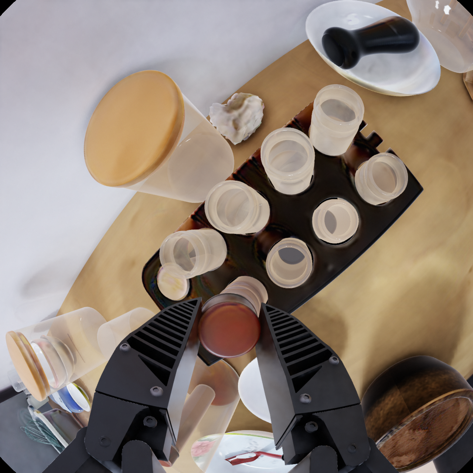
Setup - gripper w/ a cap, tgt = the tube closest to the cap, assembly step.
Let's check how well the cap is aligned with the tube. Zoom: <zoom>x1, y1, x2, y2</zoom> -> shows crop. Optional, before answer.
<zoom>180, 270, 280, 370</zoom>
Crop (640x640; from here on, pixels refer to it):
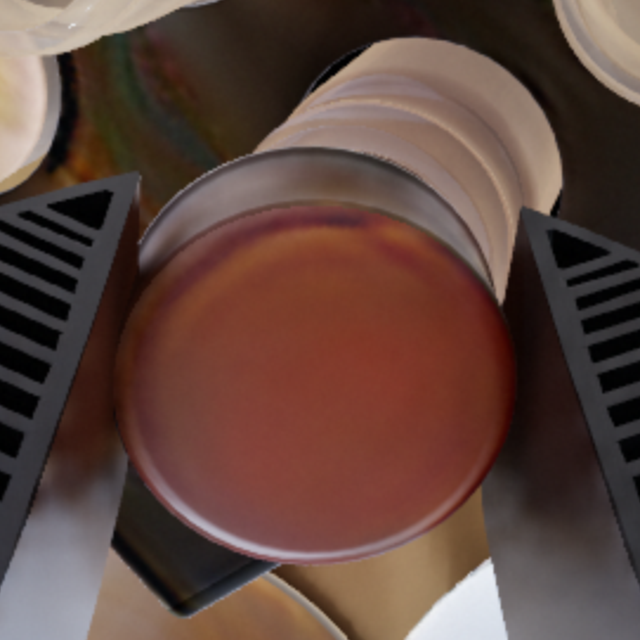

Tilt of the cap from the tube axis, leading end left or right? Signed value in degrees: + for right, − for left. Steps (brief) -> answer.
Leading end at [308, 324]
10 mm back along its center line: [313, 371]
If it were straight, that would be at [268, 374]
The difference has a component of 42.3 px right
At about 12.73 px/mm, that's 42.3 / 12.73 = 3.3 mm
Its rear end leans asin(3.3 / 10) = 19° that way, so its leading end points left
=> -19

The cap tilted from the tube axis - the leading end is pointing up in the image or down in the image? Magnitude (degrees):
down, 3°

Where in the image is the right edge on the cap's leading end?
[496, 321]

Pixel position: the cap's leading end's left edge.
[119, 321]

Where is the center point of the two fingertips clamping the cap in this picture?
[316, 330]

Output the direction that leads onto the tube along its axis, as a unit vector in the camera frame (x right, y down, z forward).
[0.27, -0.04, 0.96]

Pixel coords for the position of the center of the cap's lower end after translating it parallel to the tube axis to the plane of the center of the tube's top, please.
[352, 270]
